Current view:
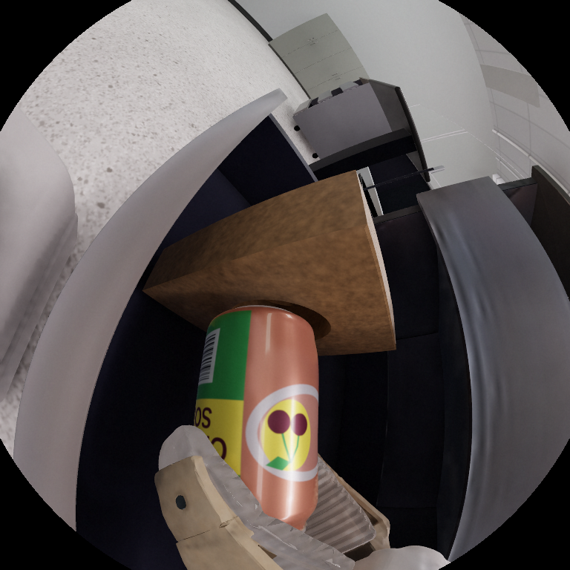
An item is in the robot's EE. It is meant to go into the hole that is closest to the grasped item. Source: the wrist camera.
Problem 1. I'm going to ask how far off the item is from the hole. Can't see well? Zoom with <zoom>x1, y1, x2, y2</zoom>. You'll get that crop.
<zoom>100, 220, 450, 570</zoom>
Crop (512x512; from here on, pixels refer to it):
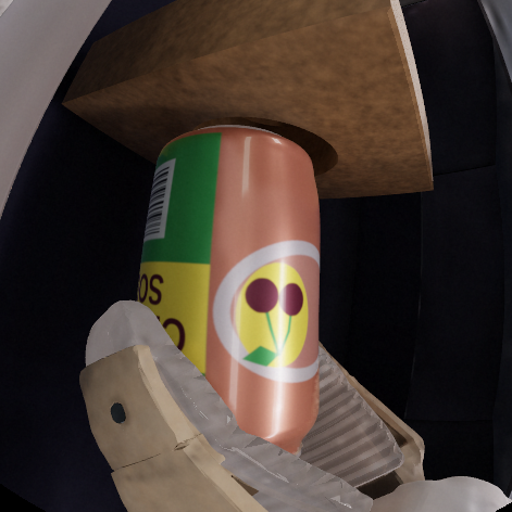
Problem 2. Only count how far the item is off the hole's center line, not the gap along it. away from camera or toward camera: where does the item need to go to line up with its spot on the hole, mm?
away from camera, 11 mm
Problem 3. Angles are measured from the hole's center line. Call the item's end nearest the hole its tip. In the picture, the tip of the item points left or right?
left
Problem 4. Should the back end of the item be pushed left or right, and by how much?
Left, 7°
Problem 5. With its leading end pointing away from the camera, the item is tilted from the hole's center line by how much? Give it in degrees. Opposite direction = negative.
5
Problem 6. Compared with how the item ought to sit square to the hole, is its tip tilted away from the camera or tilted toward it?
Away from the camera
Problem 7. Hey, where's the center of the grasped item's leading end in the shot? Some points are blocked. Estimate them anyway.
(237, 155)
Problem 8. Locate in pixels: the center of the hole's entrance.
(263, 154)
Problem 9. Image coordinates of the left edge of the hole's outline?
(190, 140)
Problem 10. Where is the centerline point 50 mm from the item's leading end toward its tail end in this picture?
(230, 271)
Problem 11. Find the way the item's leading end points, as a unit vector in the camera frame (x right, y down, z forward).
[0.01, -0.80, 0.60]
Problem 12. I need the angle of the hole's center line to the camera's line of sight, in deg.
67°
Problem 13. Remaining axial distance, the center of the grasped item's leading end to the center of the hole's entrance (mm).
7 mm
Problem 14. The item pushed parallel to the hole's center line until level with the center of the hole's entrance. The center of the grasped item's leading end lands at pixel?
(240, 140)
